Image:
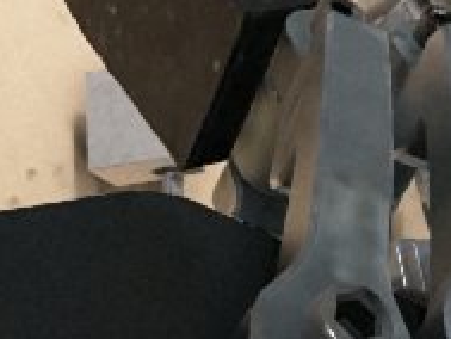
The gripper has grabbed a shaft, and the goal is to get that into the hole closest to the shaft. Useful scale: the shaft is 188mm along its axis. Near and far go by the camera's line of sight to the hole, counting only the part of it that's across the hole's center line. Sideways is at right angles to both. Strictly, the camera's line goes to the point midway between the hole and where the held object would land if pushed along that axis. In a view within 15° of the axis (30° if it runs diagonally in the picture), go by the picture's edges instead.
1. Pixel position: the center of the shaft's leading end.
[173, 174]
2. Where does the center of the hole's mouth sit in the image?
[170, 171]
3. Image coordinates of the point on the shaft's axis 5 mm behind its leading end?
[173, 186]
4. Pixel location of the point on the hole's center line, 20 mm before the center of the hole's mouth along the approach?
[171, 219]
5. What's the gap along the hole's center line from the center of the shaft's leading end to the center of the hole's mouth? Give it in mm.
2 mm
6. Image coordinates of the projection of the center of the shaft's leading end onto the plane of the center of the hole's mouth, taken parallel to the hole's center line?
[173, 171]
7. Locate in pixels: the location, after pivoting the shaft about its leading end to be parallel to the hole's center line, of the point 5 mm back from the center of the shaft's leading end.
[173, 186]
